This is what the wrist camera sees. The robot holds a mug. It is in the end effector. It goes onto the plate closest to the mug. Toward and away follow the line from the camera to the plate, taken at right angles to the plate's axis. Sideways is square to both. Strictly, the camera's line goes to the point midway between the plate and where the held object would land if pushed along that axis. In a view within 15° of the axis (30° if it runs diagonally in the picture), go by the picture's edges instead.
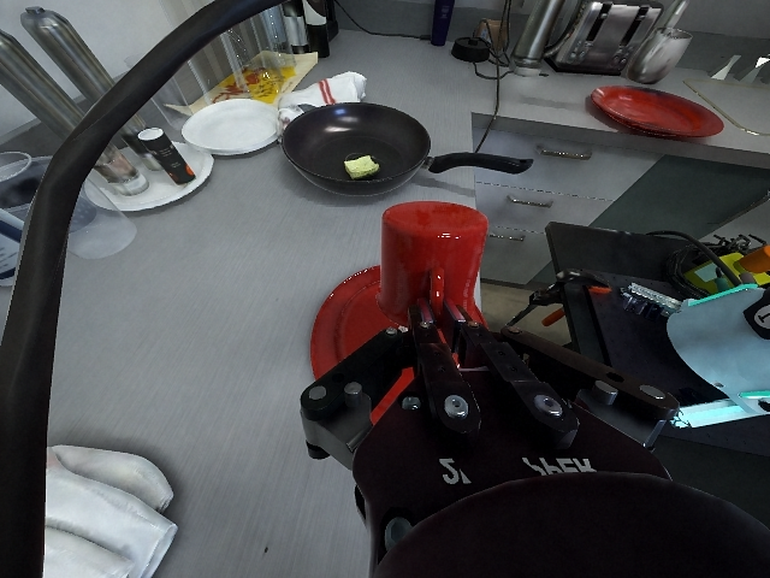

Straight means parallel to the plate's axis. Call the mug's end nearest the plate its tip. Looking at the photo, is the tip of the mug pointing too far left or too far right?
It's pointing too far right.

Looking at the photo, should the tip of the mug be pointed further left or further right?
It should be pointed further left.

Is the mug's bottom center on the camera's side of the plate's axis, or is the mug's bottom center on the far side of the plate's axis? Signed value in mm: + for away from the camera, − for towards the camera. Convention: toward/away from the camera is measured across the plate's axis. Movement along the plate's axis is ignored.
-0.8

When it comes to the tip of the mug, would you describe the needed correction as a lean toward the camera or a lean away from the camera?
Away
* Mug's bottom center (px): (424, 298)
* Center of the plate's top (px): (403, 332)
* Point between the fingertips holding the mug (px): (432, 310)
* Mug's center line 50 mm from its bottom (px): (429, 250)
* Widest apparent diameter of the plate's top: 106 px
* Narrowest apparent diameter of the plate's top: 99 px
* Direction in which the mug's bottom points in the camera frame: [0.00, 0.82, 0.57]
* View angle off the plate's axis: 21°

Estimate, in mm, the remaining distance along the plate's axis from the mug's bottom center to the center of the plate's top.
Unclear from this far: probably 82 to 115 mm. A closer look would help.
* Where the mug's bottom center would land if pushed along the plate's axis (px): (409, 335)
